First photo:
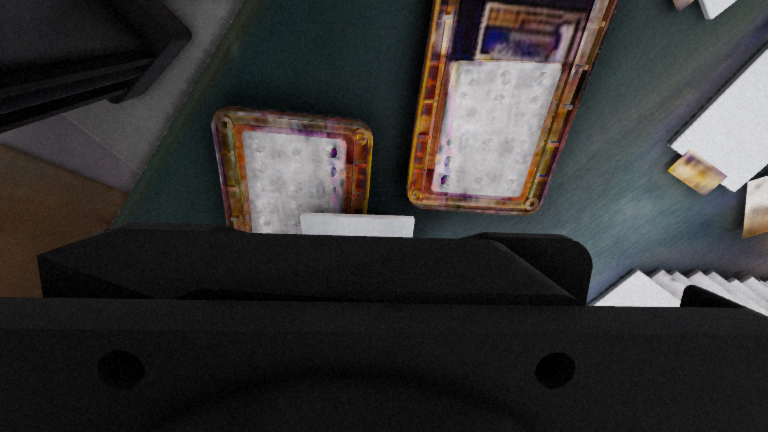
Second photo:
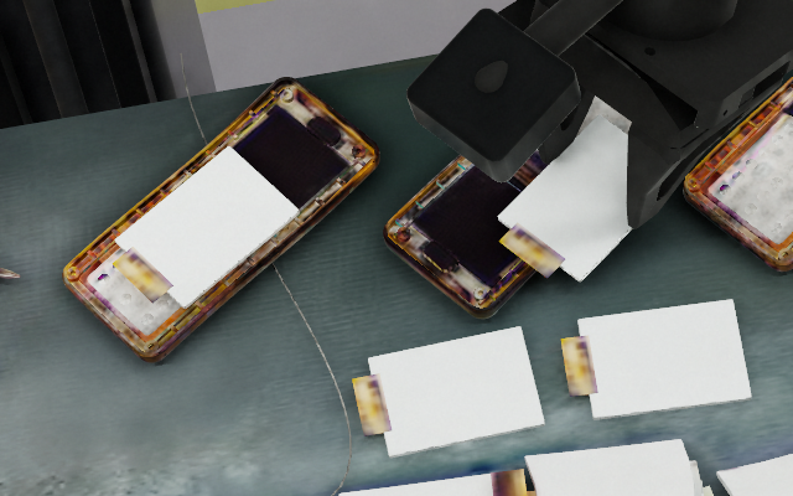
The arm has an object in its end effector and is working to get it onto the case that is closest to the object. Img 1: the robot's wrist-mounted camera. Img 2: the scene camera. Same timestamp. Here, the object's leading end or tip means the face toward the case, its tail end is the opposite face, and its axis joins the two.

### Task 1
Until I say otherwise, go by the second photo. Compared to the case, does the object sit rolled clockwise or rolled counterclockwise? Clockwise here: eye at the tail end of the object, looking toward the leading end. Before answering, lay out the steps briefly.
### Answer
Across its leading end, its midline runs from (538, 251) to (640, 146)
Matched to the case, that would run from (536, 249) to (642, 148)
So it's rolled about 2° counterclockwise
=> counterclockwise
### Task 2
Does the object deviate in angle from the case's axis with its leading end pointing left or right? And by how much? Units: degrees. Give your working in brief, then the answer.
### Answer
Leading end at (590, 198)
10 mm back along its center line: (589, 185)
If it were straight, that would be at (589, 184)
The difference has a component of 0.7 px left
At about 2.7 px/mm, that's 0.7 / 2.7 = 0.3 mm
Its tail end leans asin(0.3 / 10) = 2° that way, so its leading end points right
=> right, 2 degrees
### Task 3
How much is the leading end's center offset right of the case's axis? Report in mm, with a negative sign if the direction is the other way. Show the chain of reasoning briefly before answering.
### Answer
Leading end at (590, 198), case at (540, 170)
Gap along the axis ≈ 6.7 mm
Pushed straight on, it lands at (590, 207)
Its miss has a component of 48.2 px right
Scale that way ≈ 2.65 px/mm
Offset = 48.2 / 2.65 = 18.2 mm
=> 18.2
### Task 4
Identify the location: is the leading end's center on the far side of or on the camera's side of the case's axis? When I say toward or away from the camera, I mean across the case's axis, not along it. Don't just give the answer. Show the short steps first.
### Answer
The second photo: leading end at (590, 198), case at (540, 170)
The first photo: leading end at (356, 273), case at (297, 261)
Let g be the gap along the axis, d the offset away from the second photo's camera, and s the offset to the right in the second photo
s ≈ 18.2 mm
In the second photo it looks -11.6 mm out along the axis: 0.52 g + 0.85 d - 0.01 s = -11.6
In the first photo it looks -1.0 mm out along the axis: 0.63 g - 0.39 d - 0.66 s = -1.0
Solving: g = 6.6 mm, d = -17.5 mm
=> camera's side
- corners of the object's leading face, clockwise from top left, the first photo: (300, 211), (414, 215), (399, 321), (309, 320)
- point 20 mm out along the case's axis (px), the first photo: (287, 294)
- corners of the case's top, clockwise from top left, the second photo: (373, 231), (597, 29), (705, 110), (480, 320)
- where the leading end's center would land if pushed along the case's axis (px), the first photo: (356, 263)
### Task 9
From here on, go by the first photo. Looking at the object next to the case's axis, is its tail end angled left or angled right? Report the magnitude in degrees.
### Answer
right, 1 degree
